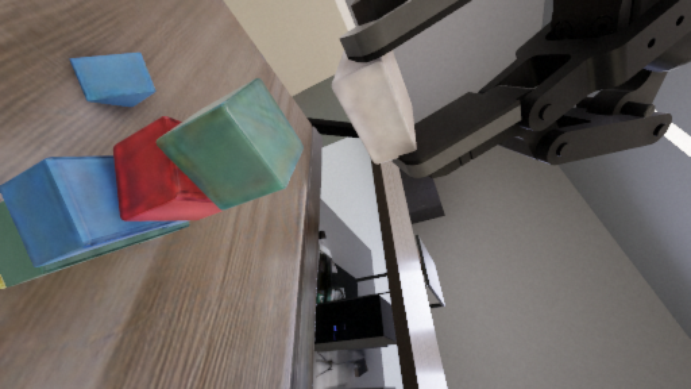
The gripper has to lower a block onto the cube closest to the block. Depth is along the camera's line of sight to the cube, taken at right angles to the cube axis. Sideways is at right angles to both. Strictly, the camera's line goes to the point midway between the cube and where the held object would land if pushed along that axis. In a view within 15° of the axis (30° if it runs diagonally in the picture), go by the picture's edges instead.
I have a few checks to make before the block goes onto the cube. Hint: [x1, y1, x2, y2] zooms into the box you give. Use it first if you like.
[100, 0, 430, 330]
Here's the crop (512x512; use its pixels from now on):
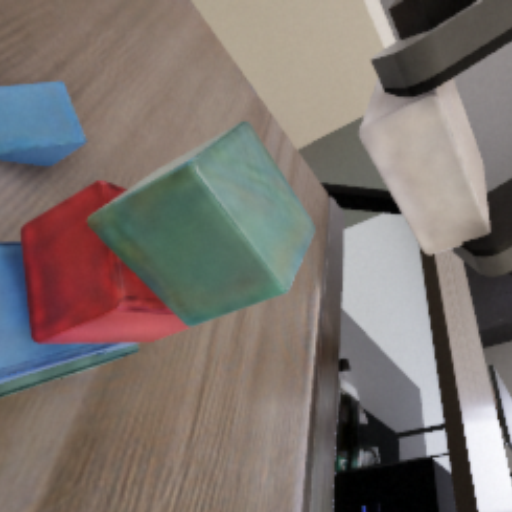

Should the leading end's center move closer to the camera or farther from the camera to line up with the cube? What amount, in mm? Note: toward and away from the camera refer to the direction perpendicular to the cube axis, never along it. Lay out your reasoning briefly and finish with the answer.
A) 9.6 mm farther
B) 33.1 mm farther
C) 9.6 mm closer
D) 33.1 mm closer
Leading end at [400, 165], cube at [268, 202]
Gap along the axis ≈ 28.0 mm
Pushed straight on, it lands at [295, 212]
Its miss has a component of 19.3 px farther from the camera
Scale that way ≈ 2.01 px/mm
Offset = 19.3 / 2.01 = 9.6 mm
Answer: C

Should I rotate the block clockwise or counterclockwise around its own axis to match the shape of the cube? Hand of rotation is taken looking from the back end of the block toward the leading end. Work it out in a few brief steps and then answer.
Across its leading end, its midline runs from [366, 98] to [428, 219]
Matched to the cube, that would run from [368, 94] to [427, 224]
So it's rolled about 8° counterclockwise
Answer: Clockwise

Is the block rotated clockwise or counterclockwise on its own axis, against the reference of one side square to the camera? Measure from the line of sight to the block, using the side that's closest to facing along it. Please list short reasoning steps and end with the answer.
Across its leading end, its midline runs from [366, 98] to [428, 219]
Square to the camera, that would run from [374, 92] to [424, 232]
So it's rolled about 25° counterclockwise
Answer: Counterclockwise

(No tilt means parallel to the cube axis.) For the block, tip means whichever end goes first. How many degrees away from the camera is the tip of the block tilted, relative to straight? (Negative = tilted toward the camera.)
6°

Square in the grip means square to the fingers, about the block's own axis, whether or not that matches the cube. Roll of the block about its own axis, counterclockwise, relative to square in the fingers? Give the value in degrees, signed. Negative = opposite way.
8

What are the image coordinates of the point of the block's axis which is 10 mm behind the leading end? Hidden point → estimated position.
[443, 147]

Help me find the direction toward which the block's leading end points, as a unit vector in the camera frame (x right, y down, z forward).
[-0.88, 0.24, 0.42]

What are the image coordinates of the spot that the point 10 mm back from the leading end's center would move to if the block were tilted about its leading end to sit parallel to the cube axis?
[444, 146]
